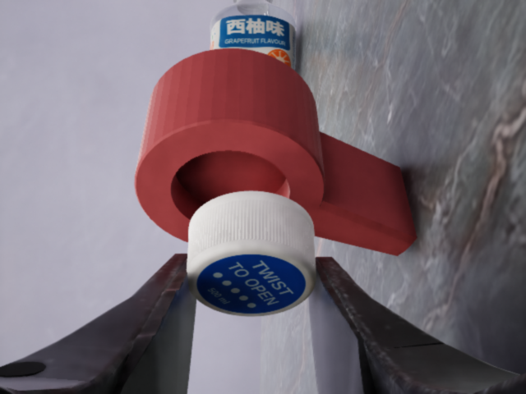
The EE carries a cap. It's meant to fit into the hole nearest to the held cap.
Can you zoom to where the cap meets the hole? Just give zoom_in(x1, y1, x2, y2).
zoom_in(140, 10, 420, 290)
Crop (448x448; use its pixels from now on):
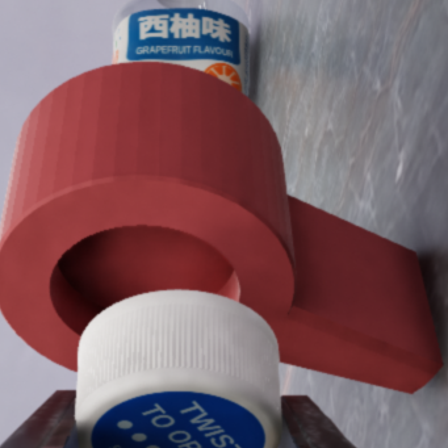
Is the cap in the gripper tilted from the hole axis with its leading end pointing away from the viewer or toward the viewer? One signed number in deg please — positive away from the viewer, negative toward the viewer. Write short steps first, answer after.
If it were straight, the cap would be seen about 51° from end-on
It's seen about 52° from end-on
Its tail end leans 52 - 51 = 1° away from the viewer, so its leading end points toward the viewer
So: -1
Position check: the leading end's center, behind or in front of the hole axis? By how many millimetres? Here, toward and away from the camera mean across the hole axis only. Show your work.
Leading end at (178, 355), hole at (144, 294)
Gap along the axis ≈ 15.4 mm
Pushed straight in, it lands at (178, 282)
Its miss has a component of 12.5 px toward the viewer
Scale that way ≈ 4.1 px/mm
Offset = 12.5 / 4.1 = 3.0 mm
So: 3.0 mm in front
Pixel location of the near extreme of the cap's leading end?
(181, 288)
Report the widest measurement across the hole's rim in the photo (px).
190
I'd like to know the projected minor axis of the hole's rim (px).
128
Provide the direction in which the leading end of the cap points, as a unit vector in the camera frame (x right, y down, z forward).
[-0.01, -0.75, 0.66]
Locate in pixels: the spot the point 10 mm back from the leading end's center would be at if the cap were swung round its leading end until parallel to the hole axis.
(178, 408)
